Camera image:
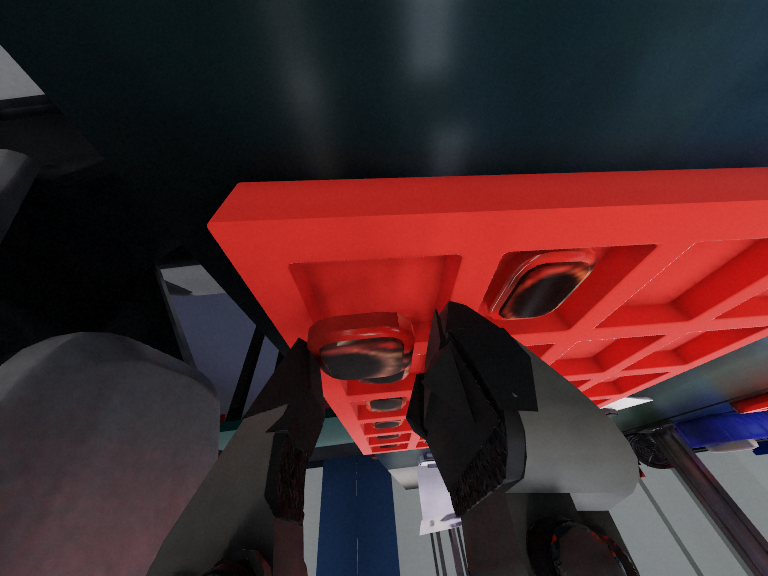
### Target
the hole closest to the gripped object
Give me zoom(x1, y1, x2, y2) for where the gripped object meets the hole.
zoom(140, 90, 520, 470)
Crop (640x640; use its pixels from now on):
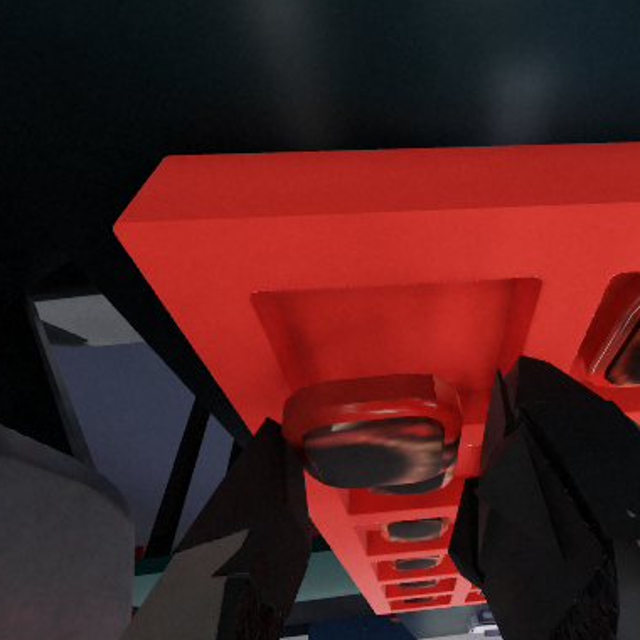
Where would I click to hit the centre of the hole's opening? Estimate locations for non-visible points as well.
(405, 373)
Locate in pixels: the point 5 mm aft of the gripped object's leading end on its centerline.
(378, 439)
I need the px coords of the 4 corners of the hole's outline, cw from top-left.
(246, 293), (550, 271), (502, 422), (310, 440)
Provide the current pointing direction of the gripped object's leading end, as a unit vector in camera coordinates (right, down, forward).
[-0.10, -0.79, 0.61]
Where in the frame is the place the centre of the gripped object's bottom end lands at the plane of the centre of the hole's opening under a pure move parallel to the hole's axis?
(375, 382)
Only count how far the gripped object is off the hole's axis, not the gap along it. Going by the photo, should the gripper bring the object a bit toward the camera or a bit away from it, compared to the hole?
A bit toward the camera, 2.5 mm.
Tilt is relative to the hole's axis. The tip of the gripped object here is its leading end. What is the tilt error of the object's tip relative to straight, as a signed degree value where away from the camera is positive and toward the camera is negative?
-4°
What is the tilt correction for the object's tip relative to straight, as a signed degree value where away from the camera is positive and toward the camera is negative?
+4°
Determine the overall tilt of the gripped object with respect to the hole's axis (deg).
4
